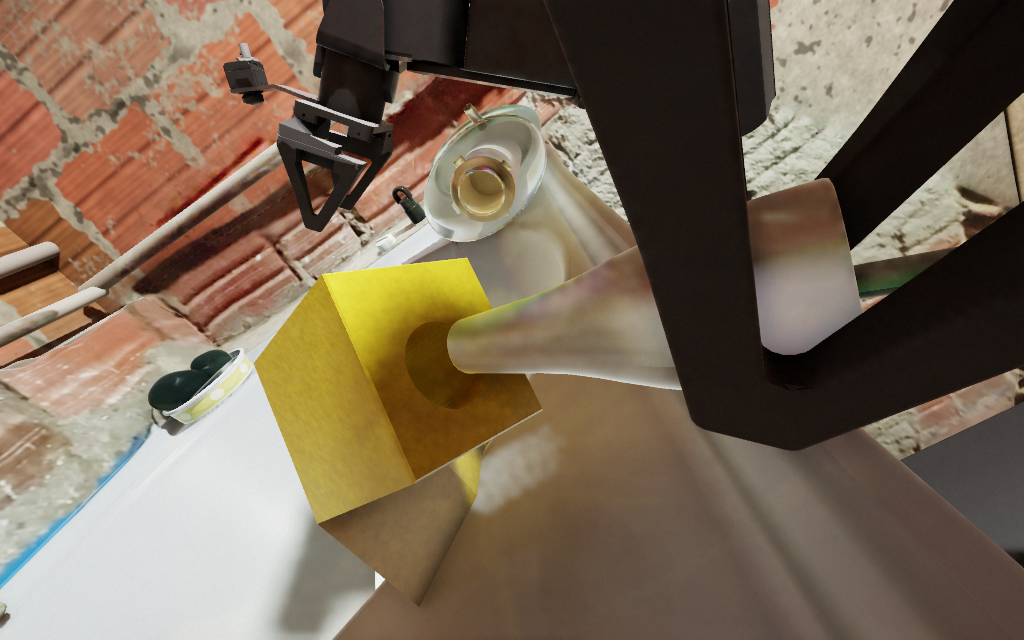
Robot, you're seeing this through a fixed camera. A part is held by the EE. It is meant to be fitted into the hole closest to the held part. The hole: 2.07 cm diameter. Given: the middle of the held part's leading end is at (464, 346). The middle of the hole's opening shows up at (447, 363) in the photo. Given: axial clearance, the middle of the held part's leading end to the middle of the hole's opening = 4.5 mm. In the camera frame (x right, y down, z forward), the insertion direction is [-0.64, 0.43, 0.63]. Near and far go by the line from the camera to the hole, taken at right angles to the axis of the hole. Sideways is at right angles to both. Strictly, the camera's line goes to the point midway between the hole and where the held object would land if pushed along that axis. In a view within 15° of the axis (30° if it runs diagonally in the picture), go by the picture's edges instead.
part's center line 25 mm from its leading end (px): (564, 330)
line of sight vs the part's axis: 50°
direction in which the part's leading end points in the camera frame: [-0.82, 0.16, 0.56]
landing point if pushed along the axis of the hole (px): (453, 354)

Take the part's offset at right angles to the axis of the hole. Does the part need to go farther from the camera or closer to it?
Closer to the camera, by 3 mm.

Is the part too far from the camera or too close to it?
Too far from the camera, by 3 mm.

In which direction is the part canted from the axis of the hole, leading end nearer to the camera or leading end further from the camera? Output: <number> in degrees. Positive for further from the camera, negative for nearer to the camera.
-3
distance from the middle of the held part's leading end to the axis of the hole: 3 mm
